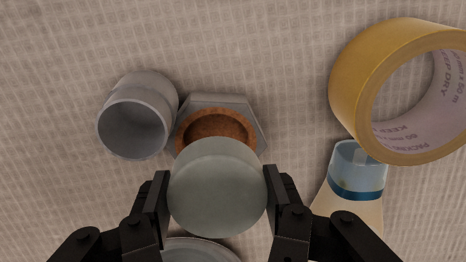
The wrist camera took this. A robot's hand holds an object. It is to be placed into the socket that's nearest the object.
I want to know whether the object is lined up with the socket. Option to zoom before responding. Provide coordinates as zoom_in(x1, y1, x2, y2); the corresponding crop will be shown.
zoom_in(110, 10, 310, 210)
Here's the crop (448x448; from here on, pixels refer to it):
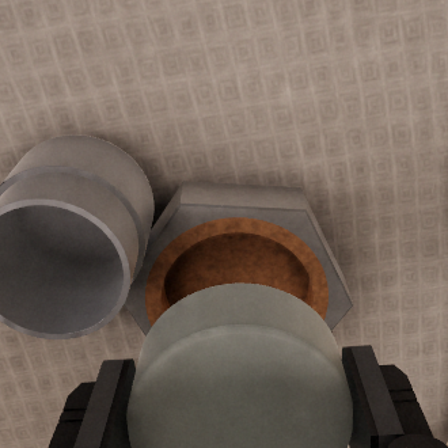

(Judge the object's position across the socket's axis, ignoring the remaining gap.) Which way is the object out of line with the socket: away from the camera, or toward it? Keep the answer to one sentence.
It is out of line toward the camera.

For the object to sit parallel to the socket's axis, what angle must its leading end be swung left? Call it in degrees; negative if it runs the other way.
0

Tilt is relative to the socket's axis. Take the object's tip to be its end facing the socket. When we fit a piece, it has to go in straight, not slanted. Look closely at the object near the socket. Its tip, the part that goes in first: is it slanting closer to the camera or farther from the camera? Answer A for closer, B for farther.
B

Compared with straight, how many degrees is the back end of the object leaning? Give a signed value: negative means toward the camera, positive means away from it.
-4°

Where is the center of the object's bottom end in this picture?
x=240, y=373

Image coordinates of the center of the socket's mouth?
x=237, y=301

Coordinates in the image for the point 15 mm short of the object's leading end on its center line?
x=241, y=408

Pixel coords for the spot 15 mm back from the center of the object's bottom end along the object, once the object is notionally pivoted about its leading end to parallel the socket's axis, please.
x=241, y=412

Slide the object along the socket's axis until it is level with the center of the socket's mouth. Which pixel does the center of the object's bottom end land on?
x=236, y=259

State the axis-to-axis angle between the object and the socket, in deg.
4
